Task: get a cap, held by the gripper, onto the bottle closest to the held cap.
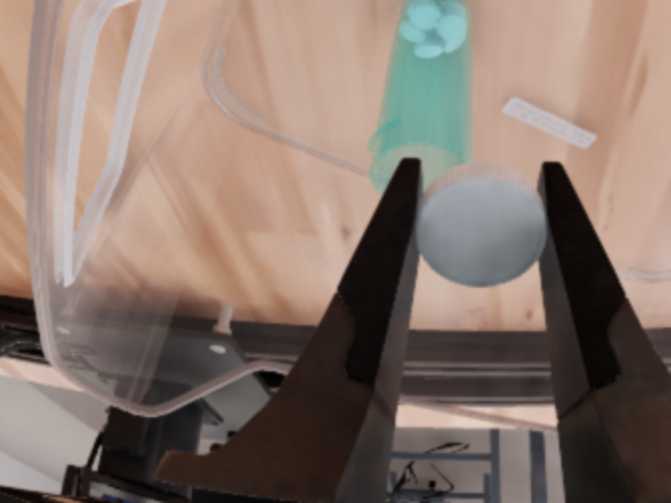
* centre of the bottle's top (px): [421, 178]
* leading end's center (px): [480, 218]
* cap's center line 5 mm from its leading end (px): [481, 231]
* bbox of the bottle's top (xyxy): [369, 141, 473, 210]
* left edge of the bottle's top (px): [368, 176]
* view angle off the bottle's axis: 50°
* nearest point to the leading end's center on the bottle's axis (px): [418, 219]
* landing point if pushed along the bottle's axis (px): [480, 177]
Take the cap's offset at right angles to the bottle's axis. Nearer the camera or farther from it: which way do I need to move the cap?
Farther from it.
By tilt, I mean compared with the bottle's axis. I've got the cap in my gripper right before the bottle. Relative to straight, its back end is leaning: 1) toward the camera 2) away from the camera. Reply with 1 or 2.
1
